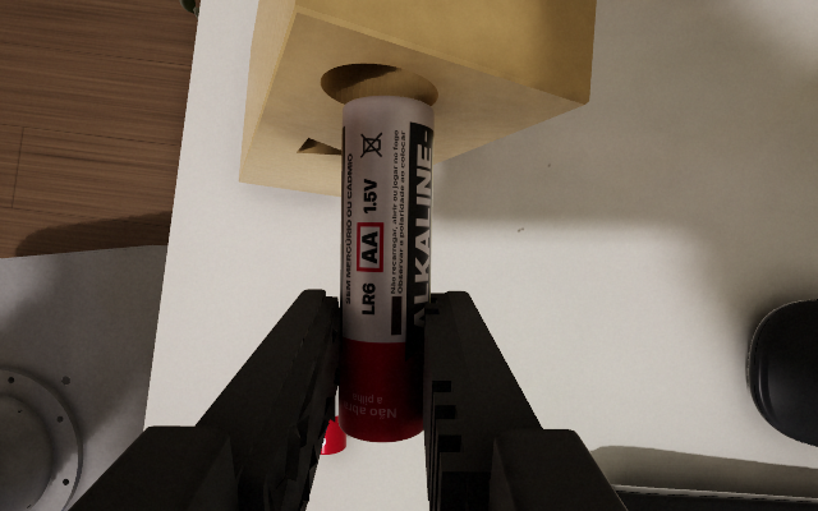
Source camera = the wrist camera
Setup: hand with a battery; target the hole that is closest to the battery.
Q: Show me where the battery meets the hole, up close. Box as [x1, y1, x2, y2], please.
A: [200, 0, 620, 420]
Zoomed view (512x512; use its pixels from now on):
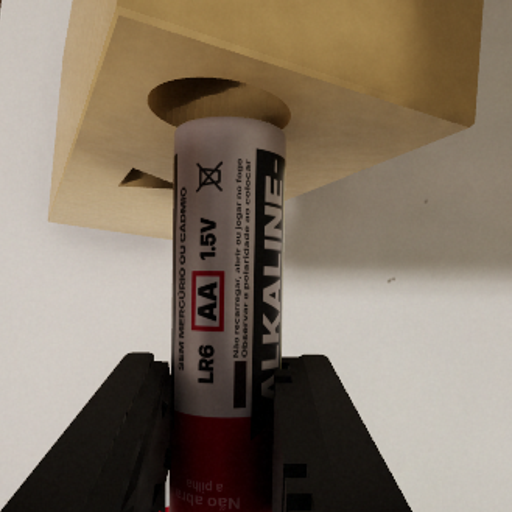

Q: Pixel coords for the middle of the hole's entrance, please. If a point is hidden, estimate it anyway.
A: (219, 112)

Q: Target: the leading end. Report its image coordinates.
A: (230, 131)

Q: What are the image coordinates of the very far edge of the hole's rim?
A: (218, 137)

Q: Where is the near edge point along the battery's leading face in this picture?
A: (233, 112)

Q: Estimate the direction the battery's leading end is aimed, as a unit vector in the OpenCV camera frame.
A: [0.02, -1.00, -0.03]

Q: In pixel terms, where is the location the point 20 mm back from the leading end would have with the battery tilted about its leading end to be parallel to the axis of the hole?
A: (217, 290)

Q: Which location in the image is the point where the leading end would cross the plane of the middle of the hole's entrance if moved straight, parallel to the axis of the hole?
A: (231, 112)

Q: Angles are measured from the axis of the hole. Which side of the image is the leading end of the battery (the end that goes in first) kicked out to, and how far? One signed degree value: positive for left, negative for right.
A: 3.9°

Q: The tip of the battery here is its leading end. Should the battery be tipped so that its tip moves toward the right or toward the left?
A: Its tip should move toward the right.

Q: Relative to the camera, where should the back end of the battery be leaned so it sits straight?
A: Toward the camera

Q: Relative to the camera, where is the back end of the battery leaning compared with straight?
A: Away from the camera
